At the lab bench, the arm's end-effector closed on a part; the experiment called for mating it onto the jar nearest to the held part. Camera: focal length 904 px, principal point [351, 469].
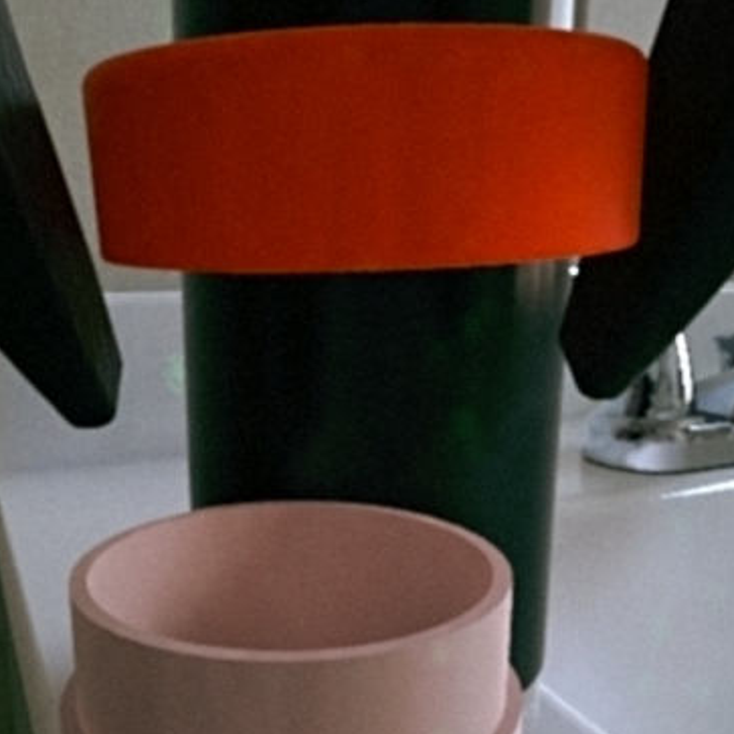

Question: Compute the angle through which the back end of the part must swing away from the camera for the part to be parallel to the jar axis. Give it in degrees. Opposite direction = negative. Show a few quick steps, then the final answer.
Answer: Bottom at [367, 246]
10 mm back along its center line: [364, 147]
If it were straight, that would be at [368, 147]
The difference has a component of 0.5 px towards the camera
At about 0.99 px/mm, that's 0.5 / 0.99 = 0.5 mm
Its back end leans asin(0.5 / 10) = 3° that way, so its bottom points away from the camera
Final answer: 3

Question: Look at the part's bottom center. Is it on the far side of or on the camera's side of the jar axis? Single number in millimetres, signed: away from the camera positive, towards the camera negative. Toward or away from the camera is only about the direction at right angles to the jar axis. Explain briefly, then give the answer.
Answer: Bottom at [367, 246], jar at [293, 562]
Gap along the axis ≈ 35.9 mm
Pushed straight on, it lands at [363, 564]
Its miss has a component of 2.0 px towards the camera
Scale that way ≈ 3.02 px/mm
Offset = 2.0 / 3.02 = 0.7 mm
Final answer: -0.7

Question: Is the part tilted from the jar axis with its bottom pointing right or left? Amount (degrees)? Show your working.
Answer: Bottom at [367, 246]
10 mm back along its center line: [364, 147]
If it were straight, that would be at [368, 147]
The difference has a component of 4.3 px left
At about 9.67 px/mm, that's 4.3 / 9.67 = 0.4 mm
Its back end leans asin(0.4 / 10) = 2° that way, so its bottom points right
Final answer: 2° right
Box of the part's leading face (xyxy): [102, 231, 635, 272]
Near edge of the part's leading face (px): [382, 270]
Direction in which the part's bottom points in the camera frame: [0.03, 0.95, 0.30]
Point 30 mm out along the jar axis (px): [291, 302]
